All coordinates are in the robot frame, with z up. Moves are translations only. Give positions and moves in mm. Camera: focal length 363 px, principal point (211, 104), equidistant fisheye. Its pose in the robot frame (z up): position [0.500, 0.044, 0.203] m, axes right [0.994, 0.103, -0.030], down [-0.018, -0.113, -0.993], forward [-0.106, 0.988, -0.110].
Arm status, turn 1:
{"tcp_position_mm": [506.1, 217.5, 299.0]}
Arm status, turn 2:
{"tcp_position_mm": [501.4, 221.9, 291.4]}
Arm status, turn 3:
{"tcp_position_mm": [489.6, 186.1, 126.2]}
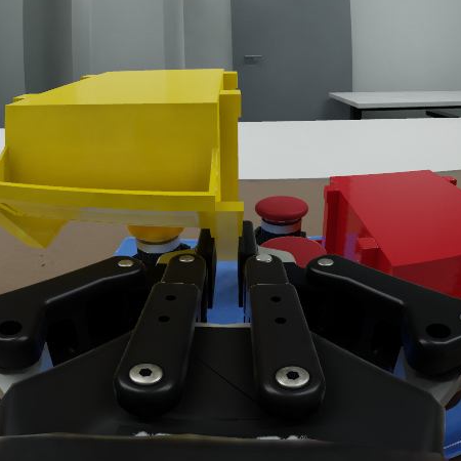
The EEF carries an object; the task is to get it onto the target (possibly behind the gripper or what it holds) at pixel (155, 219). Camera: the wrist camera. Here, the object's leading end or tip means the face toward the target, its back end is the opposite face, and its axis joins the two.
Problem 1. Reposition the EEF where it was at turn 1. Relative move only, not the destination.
[16.5, 31.4, 172.8]
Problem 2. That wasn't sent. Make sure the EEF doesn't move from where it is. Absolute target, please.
[489.6, 186.1, 126.2]
